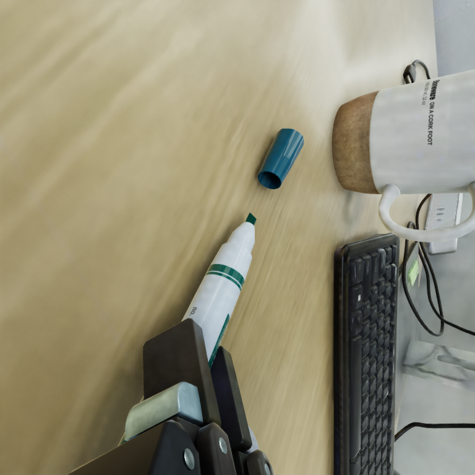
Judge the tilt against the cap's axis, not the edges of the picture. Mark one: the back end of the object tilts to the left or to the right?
right

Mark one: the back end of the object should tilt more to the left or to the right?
left

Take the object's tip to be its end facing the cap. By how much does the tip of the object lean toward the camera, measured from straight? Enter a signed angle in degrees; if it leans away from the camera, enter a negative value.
-5°

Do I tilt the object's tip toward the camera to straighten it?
Yes.

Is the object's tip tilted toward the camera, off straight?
No.
